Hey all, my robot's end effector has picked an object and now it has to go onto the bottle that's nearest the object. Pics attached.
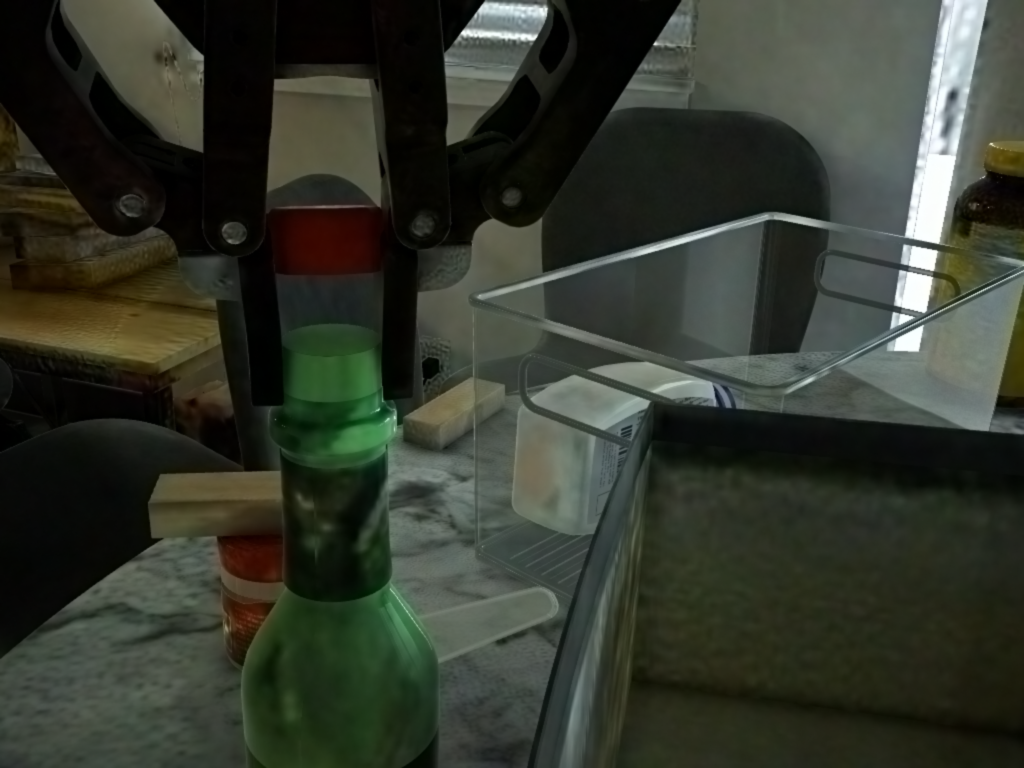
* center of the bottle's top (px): [331, 339]
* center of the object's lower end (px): [328, 270]
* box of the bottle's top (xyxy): [279, 323, 381, 356]
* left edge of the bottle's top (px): [279, 340]
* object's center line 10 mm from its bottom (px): [326, 223]
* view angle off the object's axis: 85.8°
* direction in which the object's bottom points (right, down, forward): [0.01, 0.98, 0.18]
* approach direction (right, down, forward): [-0.03, 0.93, 0.36]
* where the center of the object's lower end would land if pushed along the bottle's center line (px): [330, 339]
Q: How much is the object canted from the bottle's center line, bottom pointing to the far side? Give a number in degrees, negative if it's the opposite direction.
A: -11.3
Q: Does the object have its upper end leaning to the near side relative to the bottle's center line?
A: no
